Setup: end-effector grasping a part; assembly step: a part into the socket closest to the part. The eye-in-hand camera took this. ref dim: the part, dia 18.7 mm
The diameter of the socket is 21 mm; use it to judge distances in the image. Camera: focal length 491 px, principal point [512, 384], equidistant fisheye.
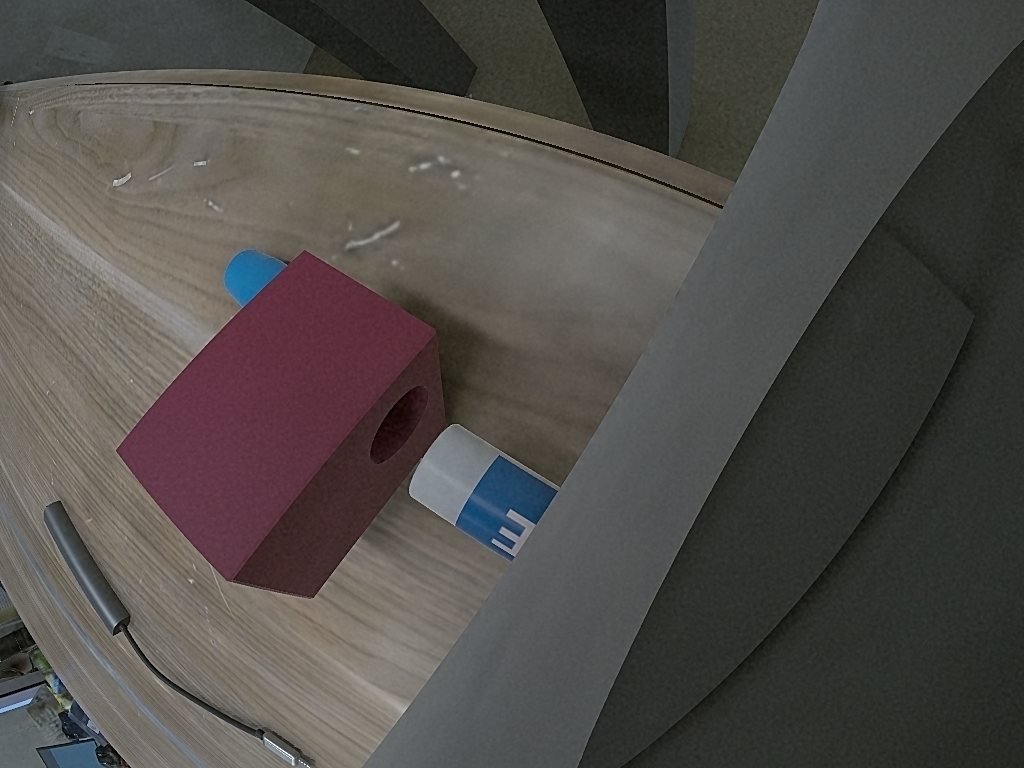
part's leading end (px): [433, 459]
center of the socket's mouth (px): [400, 425]
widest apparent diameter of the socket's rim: 92 px
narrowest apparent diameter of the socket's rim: 31 px
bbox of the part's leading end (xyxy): [407, 422, 457, 495]
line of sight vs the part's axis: 77°
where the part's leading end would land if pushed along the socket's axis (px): [392, 430]
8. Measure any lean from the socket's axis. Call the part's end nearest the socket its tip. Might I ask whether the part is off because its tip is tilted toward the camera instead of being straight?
Yes
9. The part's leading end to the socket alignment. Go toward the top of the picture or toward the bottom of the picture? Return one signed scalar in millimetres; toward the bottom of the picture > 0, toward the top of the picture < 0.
-2.0
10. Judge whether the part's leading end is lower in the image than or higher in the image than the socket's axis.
lower
